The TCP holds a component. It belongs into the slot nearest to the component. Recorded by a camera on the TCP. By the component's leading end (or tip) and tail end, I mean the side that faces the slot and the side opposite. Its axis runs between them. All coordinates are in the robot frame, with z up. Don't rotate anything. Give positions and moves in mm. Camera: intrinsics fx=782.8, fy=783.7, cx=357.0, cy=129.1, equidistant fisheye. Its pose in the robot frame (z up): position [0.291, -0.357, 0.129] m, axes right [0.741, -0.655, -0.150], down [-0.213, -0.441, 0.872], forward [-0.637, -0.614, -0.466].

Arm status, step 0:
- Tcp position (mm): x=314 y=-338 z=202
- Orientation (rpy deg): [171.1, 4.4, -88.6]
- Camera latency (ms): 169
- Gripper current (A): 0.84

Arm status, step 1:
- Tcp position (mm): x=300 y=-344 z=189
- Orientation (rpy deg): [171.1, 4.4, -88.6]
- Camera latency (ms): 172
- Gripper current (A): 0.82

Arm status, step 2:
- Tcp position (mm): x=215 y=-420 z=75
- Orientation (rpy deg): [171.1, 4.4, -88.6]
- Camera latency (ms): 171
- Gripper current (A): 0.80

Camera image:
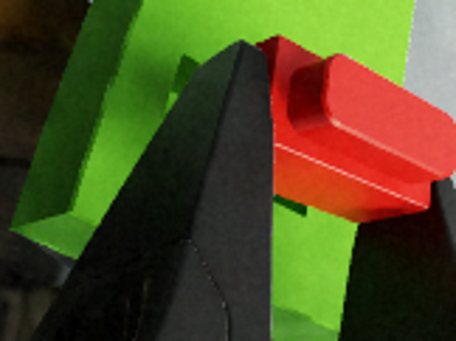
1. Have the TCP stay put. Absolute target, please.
x=215 y=-420 z=75

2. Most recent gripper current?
0.80 A
